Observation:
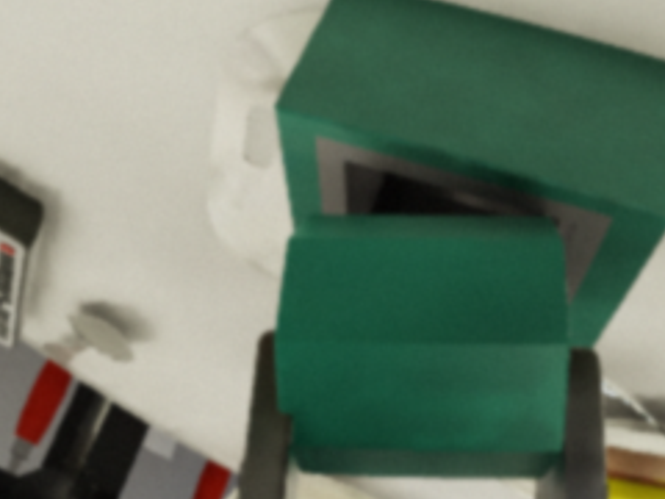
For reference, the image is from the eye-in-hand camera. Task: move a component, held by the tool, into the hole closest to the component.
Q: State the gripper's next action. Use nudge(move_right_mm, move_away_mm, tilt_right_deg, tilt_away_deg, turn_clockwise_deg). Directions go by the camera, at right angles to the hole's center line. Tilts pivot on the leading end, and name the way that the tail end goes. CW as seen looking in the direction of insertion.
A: nudge(3.8, 11.3, -14, 3, 5)
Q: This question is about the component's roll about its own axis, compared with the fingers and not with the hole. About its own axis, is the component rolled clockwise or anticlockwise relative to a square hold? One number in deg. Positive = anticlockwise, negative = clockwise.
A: 7
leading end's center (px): (430,241)
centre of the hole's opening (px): (449,249)
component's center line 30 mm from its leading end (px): (424,408)
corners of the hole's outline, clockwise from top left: (343,159), (578,224), (535,322), (349,268)
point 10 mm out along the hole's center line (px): (434,295)
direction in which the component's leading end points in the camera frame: [0.05, -0.83, 0.56]
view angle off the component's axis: 59°
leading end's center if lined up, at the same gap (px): (441,276)
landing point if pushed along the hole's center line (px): (439,213)
